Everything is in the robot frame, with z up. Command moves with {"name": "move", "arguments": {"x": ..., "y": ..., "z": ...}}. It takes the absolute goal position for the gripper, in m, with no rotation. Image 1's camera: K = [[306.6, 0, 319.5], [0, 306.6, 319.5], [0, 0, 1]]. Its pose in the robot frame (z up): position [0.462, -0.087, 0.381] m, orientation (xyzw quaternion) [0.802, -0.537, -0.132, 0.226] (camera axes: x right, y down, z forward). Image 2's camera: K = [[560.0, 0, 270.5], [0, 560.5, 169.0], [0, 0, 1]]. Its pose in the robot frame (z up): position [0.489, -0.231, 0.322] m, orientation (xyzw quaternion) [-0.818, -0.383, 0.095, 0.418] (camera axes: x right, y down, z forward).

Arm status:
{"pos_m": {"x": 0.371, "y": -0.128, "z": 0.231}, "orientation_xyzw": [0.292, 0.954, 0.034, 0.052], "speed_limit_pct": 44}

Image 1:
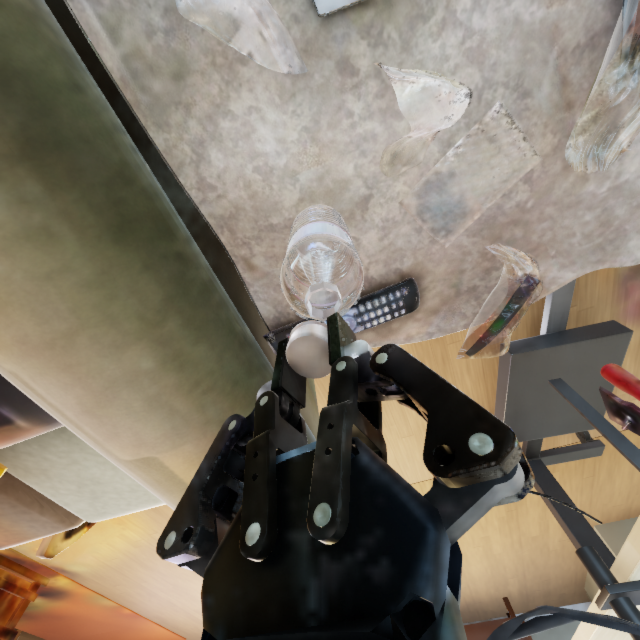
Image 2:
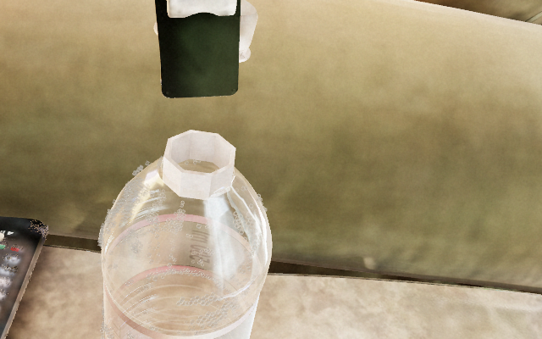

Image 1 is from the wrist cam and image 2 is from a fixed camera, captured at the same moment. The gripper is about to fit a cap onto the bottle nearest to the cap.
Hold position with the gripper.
{"name": "move", "arguments": {"x": 0.371, "y": -0.128, "z": 0.231}}

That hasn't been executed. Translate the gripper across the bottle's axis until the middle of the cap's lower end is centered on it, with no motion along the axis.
{"name": "move", "arguments": {"x": 0.379, "y": -0.131, "z": 0.231}}
